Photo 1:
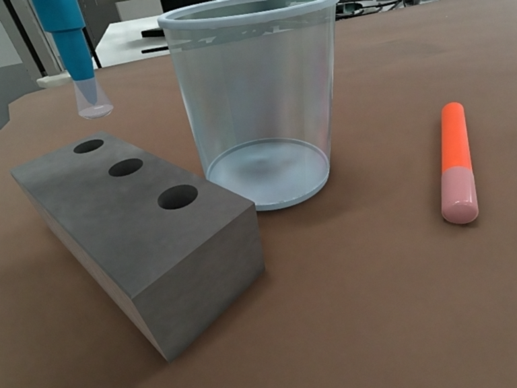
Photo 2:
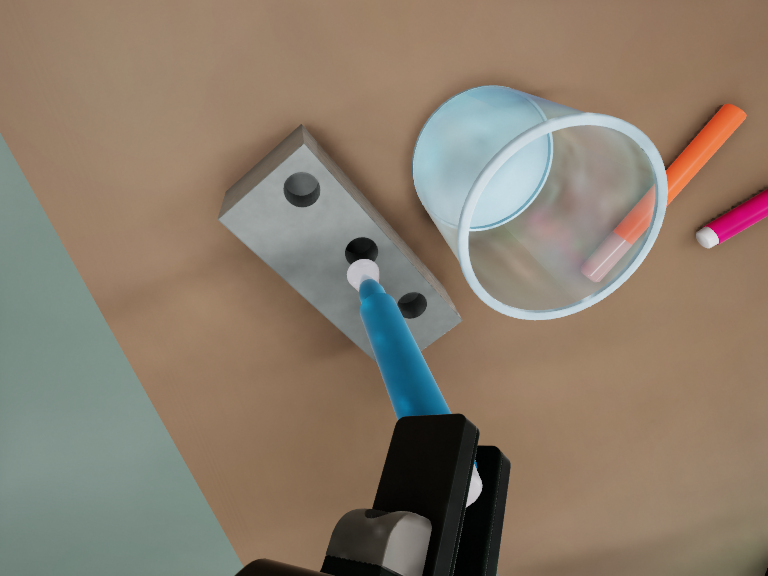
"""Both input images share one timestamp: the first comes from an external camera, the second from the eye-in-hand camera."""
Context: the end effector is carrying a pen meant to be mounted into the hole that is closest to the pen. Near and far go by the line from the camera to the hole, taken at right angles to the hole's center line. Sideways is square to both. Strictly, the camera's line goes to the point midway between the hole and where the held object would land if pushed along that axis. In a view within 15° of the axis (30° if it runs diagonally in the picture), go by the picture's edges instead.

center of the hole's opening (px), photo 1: (125, 167)
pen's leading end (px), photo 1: (97, 114)
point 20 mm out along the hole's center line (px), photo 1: (109, 130)
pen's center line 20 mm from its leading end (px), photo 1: (80, 68)
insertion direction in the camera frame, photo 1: [0.12, 0.80, 0.59]
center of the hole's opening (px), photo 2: (361, 252)
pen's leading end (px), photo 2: (362, 272)
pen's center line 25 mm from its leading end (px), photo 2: (373, 297)
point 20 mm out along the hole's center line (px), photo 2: (367, 270)
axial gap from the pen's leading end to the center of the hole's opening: 27.3 mm
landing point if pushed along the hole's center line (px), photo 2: (355, 247)
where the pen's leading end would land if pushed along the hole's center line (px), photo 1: (120, 165)
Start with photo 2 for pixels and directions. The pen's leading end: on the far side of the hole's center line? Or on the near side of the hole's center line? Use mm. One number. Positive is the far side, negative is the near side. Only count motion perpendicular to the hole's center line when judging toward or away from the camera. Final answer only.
-4.0
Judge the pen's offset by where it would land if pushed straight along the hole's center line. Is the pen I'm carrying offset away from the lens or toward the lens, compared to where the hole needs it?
It's offset toward the lens.
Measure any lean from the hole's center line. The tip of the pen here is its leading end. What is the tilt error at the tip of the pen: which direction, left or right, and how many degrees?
Left, 3°
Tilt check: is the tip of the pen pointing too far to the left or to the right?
left
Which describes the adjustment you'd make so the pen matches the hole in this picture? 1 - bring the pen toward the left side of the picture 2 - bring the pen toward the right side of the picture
2
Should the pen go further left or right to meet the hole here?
right
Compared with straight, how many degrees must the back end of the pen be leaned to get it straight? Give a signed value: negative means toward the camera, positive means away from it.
+2°
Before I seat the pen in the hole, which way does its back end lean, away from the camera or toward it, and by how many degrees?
Toward the camera, by 2 degrees.
